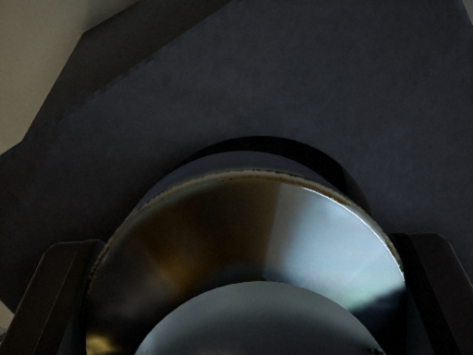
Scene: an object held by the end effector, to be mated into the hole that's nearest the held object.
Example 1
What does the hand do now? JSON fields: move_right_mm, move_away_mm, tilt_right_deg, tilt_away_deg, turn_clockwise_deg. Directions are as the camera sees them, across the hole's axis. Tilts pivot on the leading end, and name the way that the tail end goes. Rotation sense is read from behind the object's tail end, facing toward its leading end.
{"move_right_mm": 2.5, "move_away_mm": -0.5, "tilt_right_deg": -2, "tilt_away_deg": 10, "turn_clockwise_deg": 0}
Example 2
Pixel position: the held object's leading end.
[242, 273]
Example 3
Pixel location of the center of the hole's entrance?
[256, 250]
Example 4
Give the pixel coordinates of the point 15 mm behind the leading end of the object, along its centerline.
[248, 321]
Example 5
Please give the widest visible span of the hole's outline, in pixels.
237
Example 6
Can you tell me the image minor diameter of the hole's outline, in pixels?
209
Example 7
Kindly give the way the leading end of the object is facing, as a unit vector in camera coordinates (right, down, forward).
[-0.04, -0.16, 0.99]
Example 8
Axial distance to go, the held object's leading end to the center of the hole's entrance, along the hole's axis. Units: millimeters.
5.5 mm
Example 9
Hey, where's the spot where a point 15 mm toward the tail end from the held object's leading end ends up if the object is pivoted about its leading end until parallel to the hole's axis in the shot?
[247, 342]
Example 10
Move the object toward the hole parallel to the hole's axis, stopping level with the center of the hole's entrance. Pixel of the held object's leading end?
[240, 254]
